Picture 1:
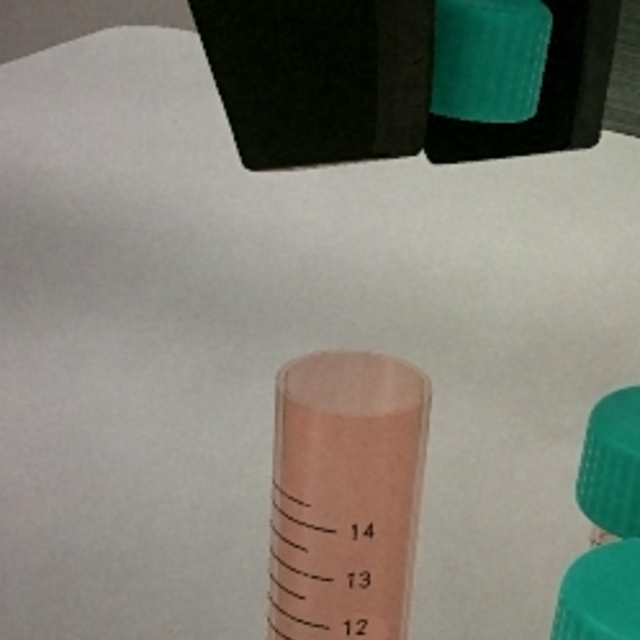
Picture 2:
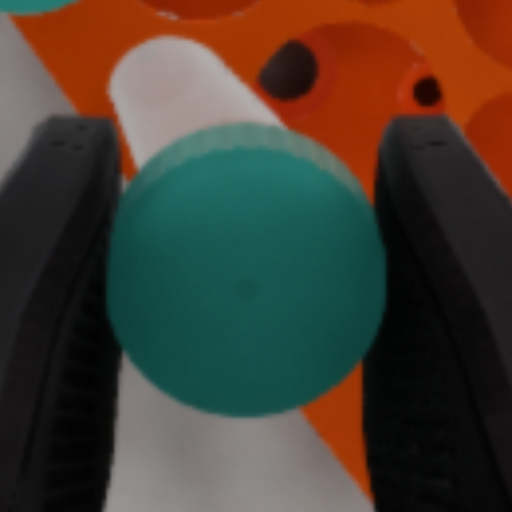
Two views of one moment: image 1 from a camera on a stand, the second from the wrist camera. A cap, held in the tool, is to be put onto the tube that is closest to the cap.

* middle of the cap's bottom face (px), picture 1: (433, 87)
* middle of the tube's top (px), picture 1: (355, 381)
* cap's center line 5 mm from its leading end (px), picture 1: (443, 40)
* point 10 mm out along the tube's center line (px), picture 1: (361, 296)
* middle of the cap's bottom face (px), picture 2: (244, 256)
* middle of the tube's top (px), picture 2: (239, 199)
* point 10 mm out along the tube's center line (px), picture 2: (253, 224)
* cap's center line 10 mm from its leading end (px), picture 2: (246, 286)
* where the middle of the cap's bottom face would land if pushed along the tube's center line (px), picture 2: (197, 163)
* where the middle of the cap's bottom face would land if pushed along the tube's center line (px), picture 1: (407, 384)

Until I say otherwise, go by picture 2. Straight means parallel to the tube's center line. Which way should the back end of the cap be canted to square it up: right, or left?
It should be canted right.

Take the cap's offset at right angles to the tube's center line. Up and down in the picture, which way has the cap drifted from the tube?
Up

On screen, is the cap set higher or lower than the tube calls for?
higher

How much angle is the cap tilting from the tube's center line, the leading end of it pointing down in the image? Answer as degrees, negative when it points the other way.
3
